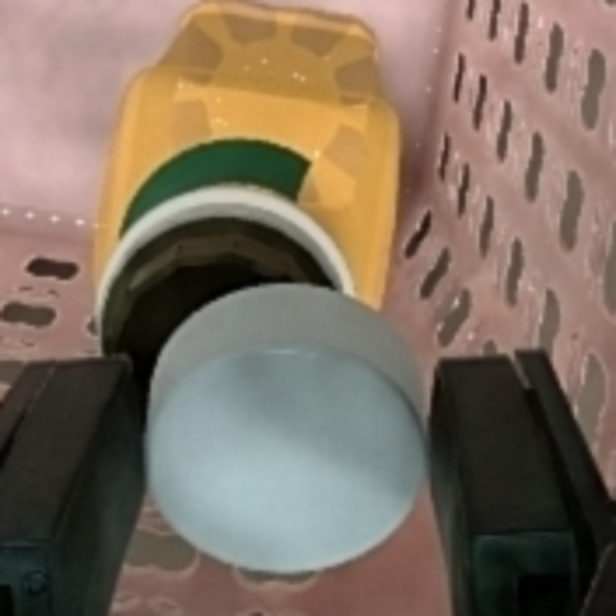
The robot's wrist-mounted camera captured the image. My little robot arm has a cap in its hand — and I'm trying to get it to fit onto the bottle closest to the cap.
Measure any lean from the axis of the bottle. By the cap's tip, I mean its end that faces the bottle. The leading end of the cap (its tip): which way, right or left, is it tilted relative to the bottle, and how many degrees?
Left, 3°
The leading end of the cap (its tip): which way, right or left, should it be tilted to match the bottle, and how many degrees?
Right, 3°
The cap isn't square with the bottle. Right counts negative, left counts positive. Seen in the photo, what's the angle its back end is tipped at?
-3°
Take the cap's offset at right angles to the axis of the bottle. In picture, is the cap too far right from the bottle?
Yes
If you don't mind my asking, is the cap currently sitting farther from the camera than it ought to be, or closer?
farther
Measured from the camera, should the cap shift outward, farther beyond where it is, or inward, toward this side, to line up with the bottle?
Inward
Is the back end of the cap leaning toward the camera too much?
No
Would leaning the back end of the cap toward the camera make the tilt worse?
No
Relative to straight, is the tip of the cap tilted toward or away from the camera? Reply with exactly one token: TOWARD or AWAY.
TOWARD
